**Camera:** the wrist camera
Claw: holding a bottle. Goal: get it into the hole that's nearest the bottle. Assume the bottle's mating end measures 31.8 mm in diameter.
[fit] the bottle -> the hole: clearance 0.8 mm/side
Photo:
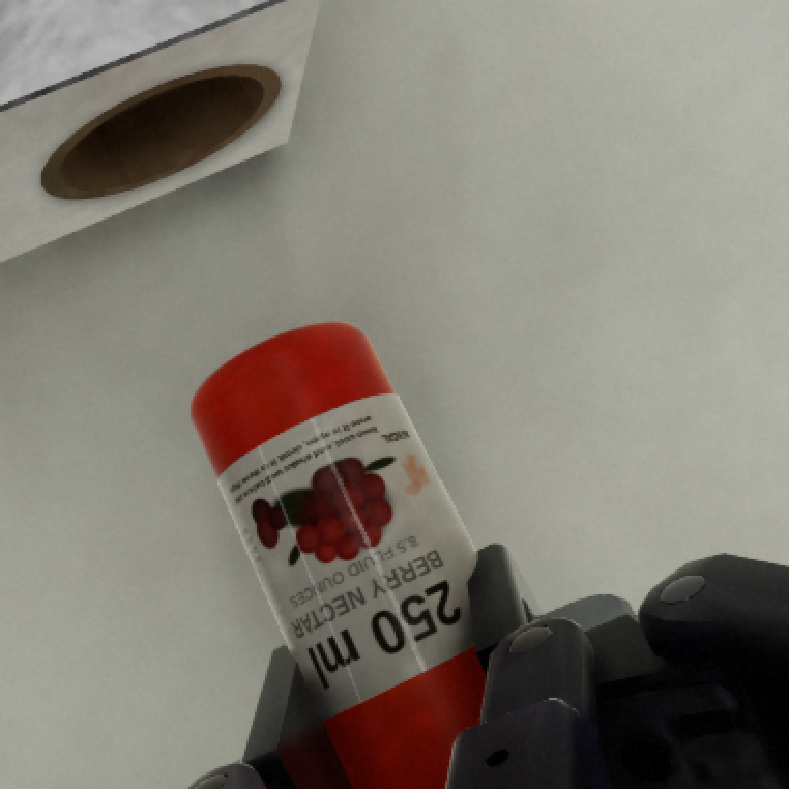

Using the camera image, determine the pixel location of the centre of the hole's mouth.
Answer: [163, 135]

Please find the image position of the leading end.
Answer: [271, 360]

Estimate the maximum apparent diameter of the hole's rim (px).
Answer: 223 px

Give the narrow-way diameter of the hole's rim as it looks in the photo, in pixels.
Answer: 74 px

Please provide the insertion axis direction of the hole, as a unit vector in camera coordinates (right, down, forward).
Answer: [-0.43, -0.88, 0.20]

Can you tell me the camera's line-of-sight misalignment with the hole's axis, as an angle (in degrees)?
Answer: 71 deg

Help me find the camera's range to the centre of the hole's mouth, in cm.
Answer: 17.4 cm

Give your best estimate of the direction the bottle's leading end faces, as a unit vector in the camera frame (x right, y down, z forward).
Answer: [-0.42, -0.84, 0.34]

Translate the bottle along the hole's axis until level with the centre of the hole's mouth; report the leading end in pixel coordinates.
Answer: [184, 175]

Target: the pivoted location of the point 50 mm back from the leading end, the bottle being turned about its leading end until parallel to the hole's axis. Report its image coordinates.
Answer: [408, 649]

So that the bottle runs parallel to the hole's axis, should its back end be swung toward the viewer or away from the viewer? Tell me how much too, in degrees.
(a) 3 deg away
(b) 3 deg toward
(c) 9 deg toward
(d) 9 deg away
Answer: d

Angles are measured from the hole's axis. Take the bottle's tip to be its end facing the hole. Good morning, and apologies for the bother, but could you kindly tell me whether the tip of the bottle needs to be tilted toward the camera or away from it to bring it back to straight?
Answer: Toward

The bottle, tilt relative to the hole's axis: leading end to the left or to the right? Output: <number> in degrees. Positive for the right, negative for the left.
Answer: 0

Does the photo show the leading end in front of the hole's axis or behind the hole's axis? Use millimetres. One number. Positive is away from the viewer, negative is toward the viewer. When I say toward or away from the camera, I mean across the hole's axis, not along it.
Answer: +23

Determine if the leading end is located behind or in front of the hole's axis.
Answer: behind
